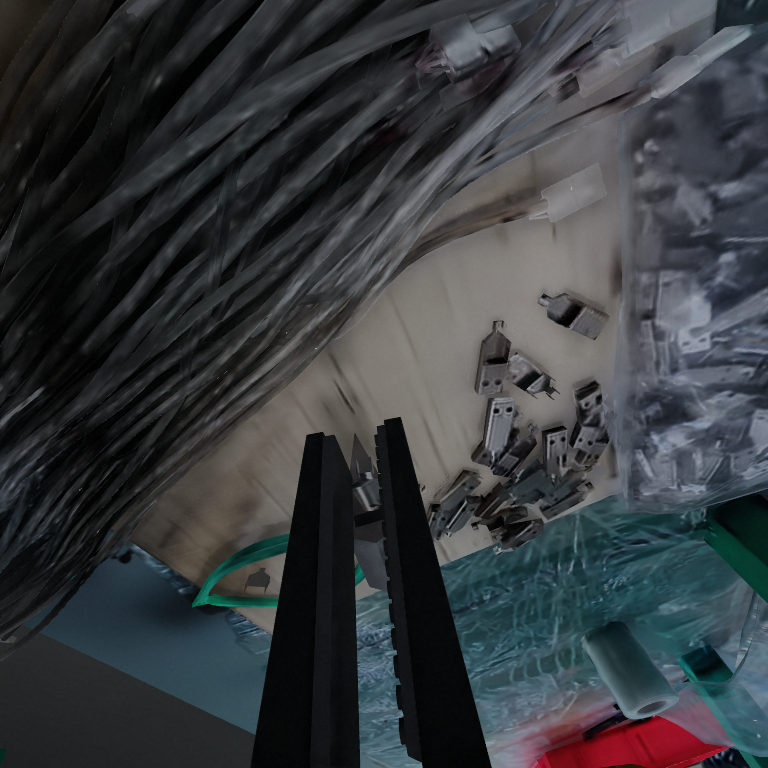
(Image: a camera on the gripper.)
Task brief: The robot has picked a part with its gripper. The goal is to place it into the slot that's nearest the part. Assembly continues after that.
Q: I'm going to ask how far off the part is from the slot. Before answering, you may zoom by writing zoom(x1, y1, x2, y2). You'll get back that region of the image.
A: zoom(300, 390, 490, 580)
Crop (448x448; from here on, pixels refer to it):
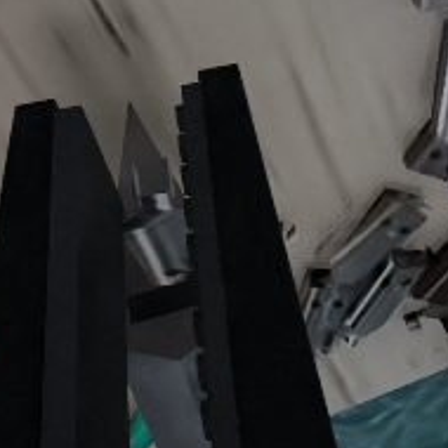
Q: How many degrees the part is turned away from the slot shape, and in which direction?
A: 6.2° clockwise
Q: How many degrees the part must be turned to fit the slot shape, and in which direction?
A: 6.2° counterclockwise
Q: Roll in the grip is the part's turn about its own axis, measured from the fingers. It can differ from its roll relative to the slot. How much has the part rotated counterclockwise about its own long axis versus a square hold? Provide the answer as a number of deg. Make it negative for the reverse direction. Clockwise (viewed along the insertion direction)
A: 1.2
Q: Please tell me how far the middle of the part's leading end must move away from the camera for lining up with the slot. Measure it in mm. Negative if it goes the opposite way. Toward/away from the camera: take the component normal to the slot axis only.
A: 4.8
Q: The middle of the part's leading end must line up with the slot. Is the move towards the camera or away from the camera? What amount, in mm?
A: away, 4.8 mm
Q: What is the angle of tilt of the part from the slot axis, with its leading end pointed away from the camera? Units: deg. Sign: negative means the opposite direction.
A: 20.3
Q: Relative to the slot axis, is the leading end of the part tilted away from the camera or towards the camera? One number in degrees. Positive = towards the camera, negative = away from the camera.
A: -20.3
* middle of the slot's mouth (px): (167, 299)
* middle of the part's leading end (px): (192, 264)
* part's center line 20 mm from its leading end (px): (170, 219)
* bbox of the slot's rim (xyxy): [126, 274, 209, 324]
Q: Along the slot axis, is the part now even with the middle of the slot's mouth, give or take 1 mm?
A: no
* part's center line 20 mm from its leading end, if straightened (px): (163, 173)
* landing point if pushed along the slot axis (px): (208, 311)
